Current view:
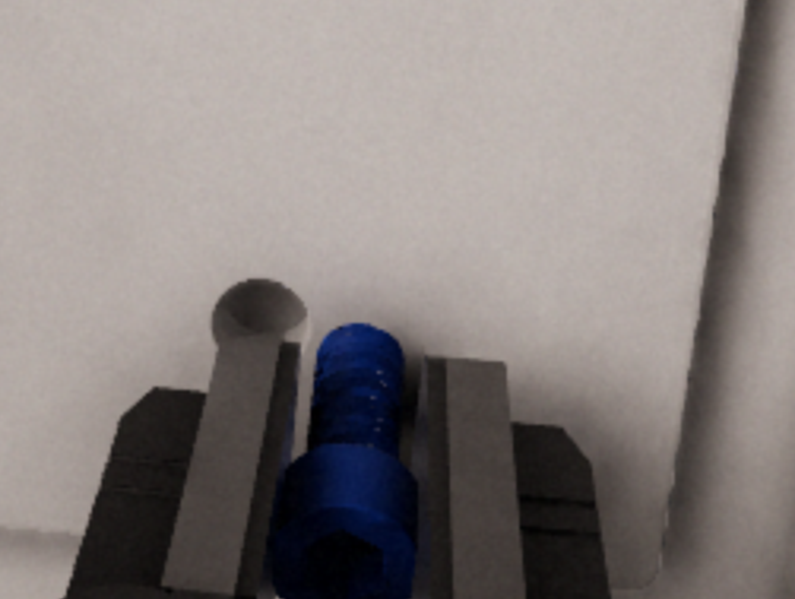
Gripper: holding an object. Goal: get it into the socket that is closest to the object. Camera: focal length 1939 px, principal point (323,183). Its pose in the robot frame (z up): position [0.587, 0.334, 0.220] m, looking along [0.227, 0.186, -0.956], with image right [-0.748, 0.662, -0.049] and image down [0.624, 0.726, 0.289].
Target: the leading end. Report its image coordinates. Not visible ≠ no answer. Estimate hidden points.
(360,355)
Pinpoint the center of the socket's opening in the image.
(260,326)
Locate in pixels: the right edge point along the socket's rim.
(309,333)
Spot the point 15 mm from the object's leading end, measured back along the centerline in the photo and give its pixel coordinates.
(352,460)
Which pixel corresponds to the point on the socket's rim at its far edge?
(254,370)
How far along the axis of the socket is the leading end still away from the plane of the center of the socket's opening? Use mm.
1.5 mm
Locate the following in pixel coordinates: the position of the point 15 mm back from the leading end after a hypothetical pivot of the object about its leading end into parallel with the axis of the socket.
(355,422)
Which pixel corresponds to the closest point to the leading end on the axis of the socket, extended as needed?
(259,331)
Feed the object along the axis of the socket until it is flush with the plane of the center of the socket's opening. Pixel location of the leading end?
(361,349)
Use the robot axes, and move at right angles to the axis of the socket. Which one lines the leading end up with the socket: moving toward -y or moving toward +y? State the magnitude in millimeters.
7.7 mm -y
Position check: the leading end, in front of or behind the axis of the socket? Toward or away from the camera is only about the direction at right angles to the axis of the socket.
behind
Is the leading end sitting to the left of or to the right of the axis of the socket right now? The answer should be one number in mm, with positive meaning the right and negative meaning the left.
9.5
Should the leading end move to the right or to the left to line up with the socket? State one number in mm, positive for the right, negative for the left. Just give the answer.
-9.5
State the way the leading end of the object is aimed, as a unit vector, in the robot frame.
[-0.18, -0.17, -0.97]
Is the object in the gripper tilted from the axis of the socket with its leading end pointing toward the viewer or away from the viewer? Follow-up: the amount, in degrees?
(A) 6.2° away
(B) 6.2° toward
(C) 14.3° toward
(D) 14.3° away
C
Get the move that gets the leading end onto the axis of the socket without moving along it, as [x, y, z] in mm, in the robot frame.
[5.5, -7.7, 0.0]
